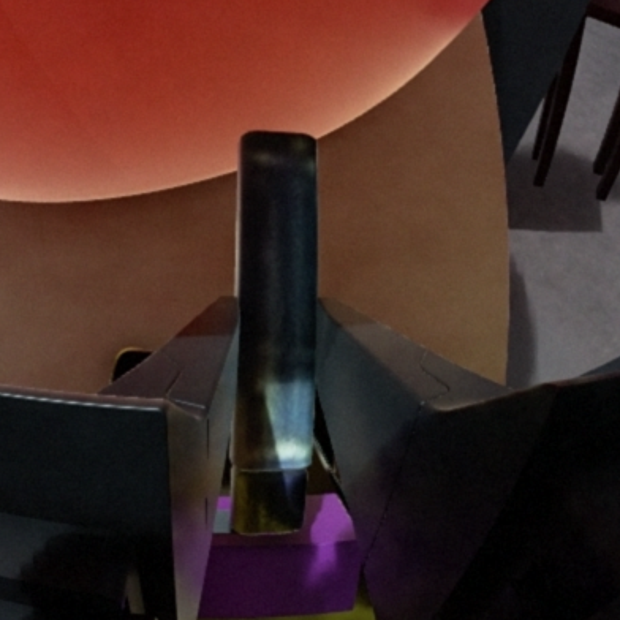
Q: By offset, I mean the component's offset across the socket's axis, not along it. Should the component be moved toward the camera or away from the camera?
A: away from the camera

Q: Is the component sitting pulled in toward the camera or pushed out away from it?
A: Pulled in toward the camera, 10 mm.

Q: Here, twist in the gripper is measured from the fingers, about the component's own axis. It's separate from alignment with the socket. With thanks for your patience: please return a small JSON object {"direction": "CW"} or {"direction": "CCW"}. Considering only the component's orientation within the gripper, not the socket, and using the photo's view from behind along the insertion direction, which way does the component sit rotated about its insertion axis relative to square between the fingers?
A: {"direction": "CCW"}

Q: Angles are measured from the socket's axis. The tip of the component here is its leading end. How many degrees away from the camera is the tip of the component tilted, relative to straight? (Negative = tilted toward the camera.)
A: -3°

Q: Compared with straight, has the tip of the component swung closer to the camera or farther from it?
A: closer

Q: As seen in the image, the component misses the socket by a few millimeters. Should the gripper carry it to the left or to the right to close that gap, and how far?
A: To the left, 7 mm

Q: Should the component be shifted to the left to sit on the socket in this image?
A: Yes

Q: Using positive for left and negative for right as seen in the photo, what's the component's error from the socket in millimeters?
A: -7 mm
